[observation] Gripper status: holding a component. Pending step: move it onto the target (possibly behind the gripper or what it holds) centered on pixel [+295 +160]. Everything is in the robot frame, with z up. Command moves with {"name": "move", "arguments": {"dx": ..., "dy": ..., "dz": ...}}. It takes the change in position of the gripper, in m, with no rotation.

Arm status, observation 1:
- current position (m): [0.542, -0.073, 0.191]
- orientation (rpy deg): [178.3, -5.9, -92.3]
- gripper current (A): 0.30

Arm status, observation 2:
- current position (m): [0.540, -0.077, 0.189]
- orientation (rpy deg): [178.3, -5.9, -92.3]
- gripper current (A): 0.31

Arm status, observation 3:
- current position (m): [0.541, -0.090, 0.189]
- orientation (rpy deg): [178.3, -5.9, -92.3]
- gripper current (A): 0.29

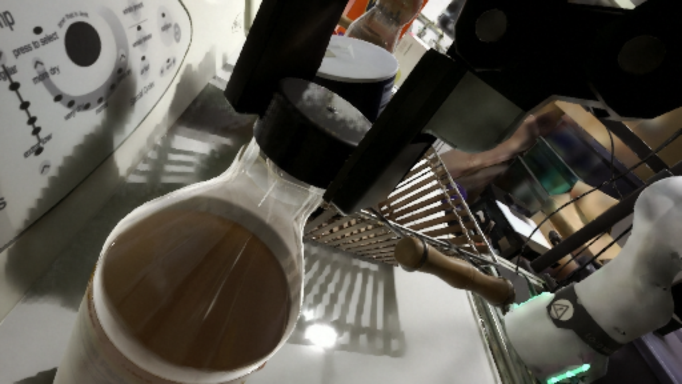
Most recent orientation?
[178.3, -5.9, -92.3]
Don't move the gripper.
{"name": "move", "arguments": {"dx": 0.000, "dy": 0.000, "dz": 0.000}}
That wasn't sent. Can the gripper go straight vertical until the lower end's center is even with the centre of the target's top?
{"name": "move", "arguments": {"dx": 0.000, "dy": 0.000, "dz": -0.003}}
